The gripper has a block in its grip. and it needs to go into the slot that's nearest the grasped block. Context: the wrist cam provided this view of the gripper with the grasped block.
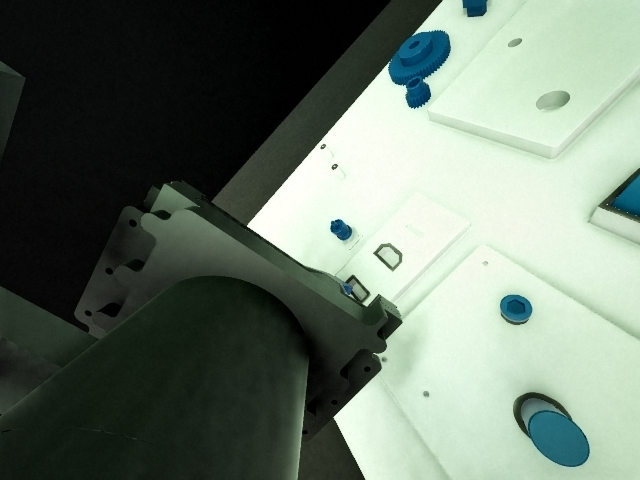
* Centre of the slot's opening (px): (356, 289)
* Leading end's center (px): (342, 285)
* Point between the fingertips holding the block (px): (329, 283)
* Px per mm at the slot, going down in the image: 1.3
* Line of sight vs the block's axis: 30°
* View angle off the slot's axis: 29°
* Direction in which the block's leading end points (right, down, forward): [0.57, 0.17, 0.80]
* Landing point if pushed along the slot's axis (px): (346, 287)

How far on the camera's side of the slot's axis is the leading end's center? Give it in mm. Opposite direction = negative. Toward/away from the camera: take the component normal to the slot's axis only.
-9.4

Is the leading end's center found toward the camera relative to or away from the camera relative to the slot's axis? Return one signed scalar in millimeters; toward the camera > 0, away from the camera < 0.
-9.4

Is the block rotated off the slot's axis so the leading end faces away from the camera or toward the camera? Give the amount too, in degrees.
Away, 5°

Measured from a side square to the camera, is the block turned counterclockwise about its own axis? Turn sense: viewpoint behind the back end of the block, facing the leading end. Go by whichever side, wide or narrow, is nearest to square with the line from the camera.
No

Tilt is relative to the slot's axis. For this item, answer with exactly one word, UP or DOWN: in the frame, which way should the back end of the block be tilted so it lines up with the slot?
UP

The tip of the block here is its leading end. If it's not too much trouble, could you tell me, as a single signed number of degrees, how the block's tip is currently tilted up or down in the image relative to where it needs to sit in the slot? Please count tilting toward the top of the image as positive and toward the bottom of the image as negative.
+12°

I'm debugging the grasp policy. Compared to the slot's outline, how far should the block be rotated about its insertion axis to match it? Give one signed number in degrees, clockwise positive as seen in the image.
15°

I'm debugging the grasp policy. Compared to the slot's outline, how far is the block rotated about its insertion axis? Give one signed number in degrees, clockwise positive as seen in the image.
-15°
